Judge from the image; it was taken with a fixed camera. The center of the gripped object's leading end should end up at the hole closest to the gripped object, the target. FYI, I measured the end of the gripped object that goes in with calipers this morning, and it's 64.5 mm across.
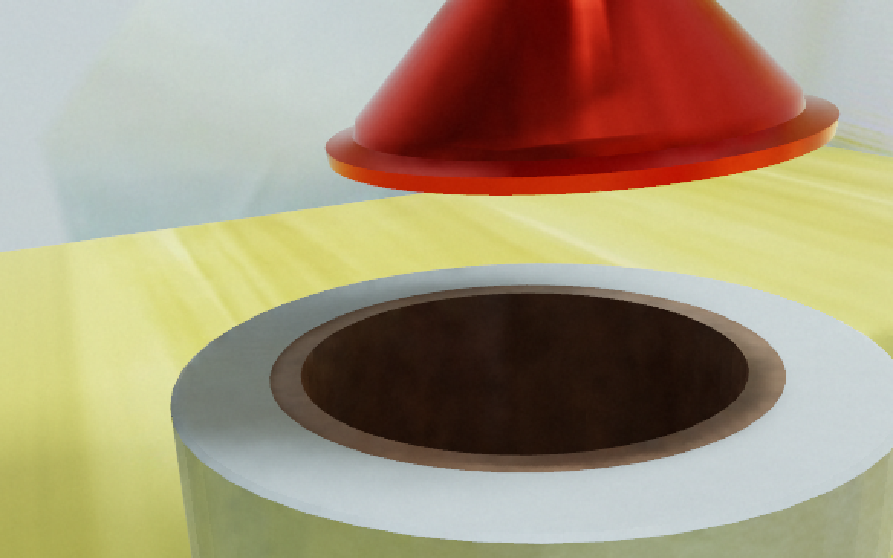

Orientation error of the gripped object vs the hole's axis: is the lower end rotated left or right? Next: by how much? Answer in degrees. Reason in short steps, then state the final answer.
Lower end at (567, 137)
10 mm back along its center line: (566, 59)
If it were straight, that would be at (568, 59)
The difference has a component of 1.6 px left
At about 7.96 px/mm, that's 1.6 / 7.96 = 0.2 mm
Its top leans asin(0.2 / 10) = 1° that way, so its lower end points right
Answer: right, 1°

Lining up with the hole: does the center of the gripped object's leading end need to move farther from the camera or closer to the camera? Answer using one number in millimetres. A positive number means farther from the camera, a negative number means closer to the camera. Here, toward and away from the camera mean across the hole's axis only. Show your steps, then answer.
Lower end at (567, 137), hole at (515, 358)
Gap along the axis ≈ 34.1 mm
Pushed straight in, it lands at (566, 374)
Its miss has a component of 15.7 px closer to the camera
Scale that way ≈ 2.49 px/mm
Offset = 15.7 / 2.49 = 6.3 mm
Answer: +6.3

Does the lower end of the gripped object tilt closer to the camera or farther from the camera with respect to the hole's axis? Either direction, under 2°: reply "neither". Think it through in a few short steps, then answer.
If it were straight, the gripped object would be seen about 80° from end-on
It's seen about 79° from end-on
Its top leans 80 - 79 = 1° closer to the camera, so its lower end points farther from the camera
Answer: neither
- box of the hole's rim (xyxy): [302, 293, 748, 455]
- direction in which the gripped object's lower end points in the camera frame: [0.11, 0.92, 0.37]
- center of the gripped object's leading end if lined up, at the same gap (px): (512, 132)
